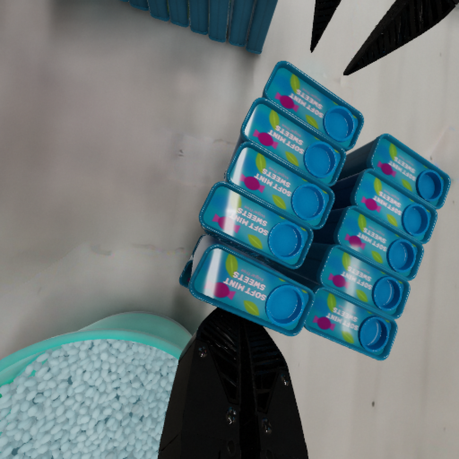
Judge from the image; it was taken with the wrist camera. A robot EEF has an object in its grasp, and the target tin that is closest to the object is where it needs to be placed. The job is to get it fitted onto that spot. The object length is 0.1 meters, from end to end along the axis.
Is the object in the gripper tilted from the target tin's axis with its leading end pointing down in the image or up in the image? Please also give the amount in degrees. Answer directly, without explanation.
up, 3°
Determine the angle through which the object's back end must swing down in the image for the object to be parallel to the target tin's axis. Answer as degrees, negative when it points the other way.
-3
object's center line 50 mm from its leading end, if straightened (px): [235, 268]
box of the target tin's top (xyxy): [189, 231, 258, 283]
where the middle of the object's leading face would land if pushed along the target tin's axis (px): [227, 258]
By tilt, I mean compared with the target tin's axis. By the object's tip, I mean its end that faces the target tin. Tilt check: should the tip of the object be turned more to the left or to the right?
right
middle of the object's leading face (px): [228, 259]
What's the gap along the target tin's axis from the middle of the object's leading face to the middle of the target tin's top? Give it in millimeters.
Hard to tell when looking along the axis: probably 7 to 29 mm. A side view would settle it.
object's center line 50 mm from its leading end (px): [238, 271]
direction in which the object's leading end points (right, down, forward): [-0.19, -0.03, 0.98]
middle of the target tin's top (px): [225, 258]
